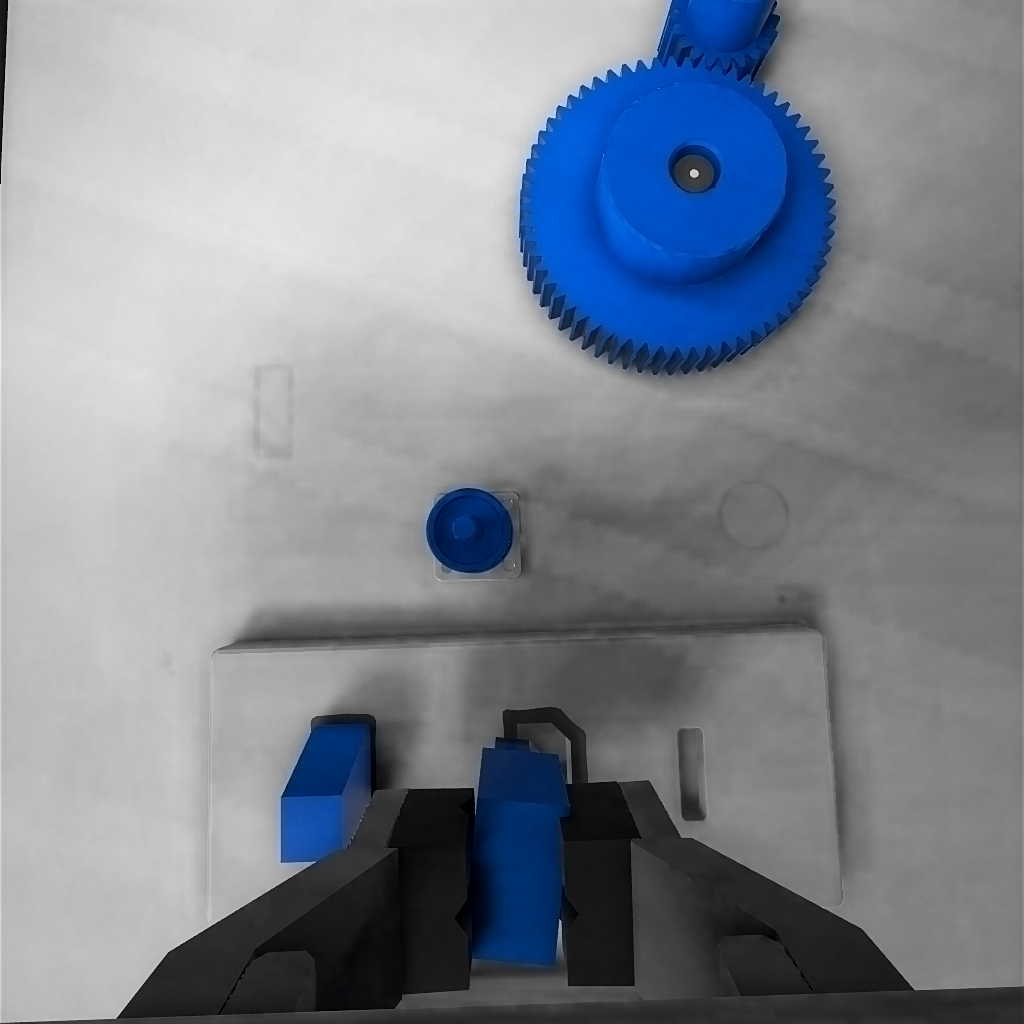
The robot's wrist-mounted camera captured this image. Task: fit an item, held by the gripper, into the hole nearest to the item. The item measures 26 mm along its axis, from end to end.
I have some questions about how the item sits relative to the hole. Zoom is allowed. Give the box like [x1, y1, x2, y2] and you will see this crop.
[370, 620, 660, 910]
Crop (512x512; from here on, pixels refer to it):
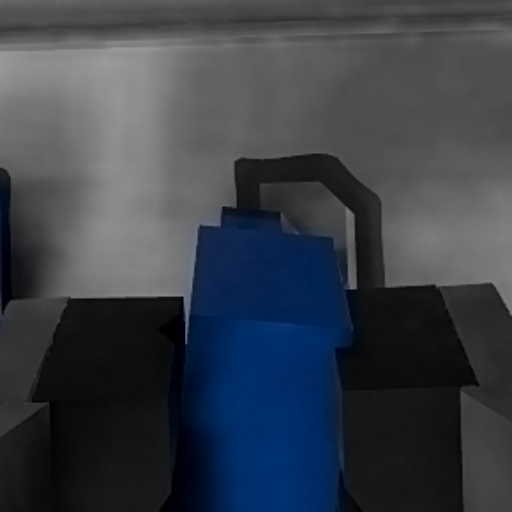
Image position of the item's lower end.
(253,291)
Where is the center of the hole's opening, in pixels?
(309,273)
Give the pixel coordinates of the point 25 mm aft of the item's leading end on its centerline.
(257,454)
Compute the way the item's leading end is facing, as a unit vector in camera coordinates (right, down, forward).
[-0.01, 0.01, 1.00]
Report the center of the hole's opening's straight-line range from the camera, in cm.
11.2 cm
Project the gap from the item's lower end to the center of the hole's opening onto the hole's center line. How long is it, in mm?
3.1 mm
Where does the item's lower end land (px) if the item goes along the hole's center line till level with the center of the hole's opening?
(253,278)
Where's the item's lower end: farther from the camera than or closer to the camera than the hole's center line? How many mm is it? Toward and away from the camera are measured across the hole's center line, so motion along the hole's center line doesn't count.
0.0 mm
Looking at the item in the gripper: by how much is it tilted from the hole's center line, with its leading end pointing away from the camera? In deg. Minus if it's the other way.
-4
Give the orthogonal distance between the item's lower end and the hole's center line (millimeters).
5.9 mm
